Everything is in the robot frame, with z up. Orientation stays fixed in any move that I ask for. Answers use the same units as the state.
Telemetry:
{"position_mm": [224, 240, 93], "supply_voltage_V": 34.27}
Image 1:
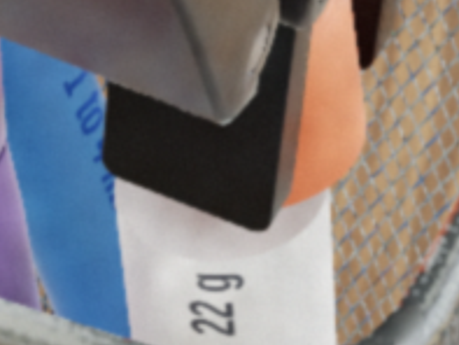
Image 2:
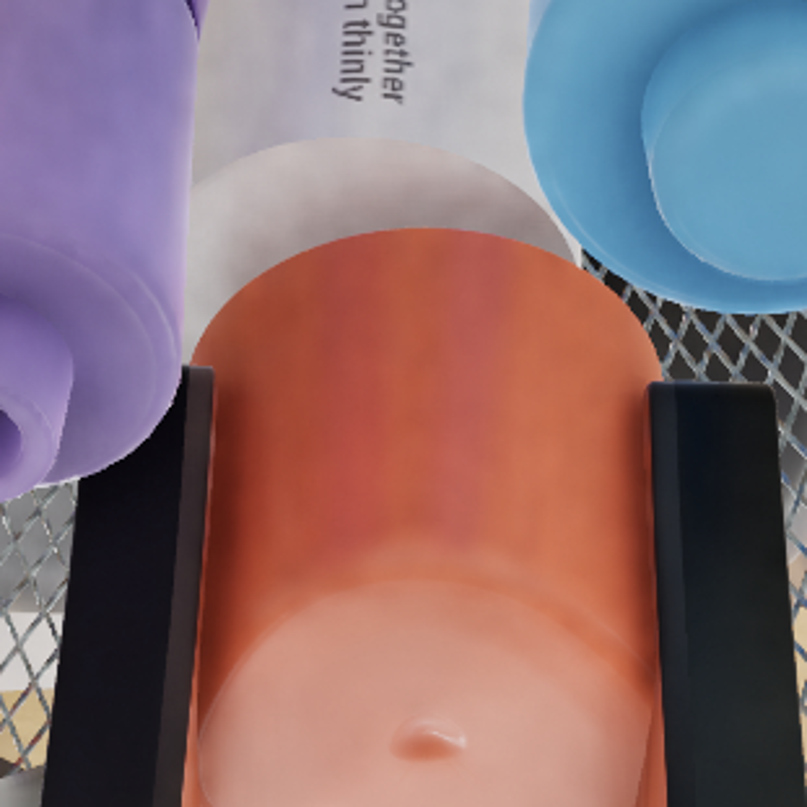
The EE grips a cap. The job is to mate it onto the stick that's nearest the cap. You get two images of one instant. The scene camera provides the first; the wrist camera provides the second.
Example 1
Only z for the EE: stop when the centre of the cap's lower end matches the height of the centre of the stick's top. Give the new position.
[224, 240, 87]

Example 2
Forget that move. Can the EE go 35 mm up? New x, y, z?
[224, 240, 128]

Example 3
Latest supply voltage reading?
34.27 V
